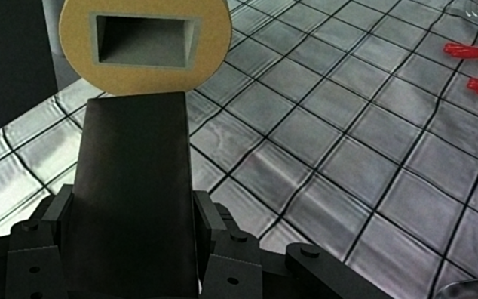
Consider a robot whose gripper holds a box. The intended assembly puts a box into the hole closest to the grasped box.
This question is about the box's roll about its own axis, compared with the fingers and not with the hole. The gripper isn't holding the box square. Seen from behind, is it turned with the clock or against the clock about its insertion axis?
It's turned against the clock.
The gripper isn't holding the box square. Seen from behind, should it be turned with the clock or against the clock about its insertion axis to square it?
It should be turned with the clock.
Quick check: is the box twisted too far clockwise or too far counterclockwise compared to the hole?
counterclockwise
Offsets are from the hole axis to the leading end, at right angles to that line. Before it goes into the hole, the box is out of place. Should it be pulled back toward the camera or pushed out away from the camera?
Pulled back
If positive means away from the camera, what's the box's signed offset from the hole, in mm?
+21.3 mm
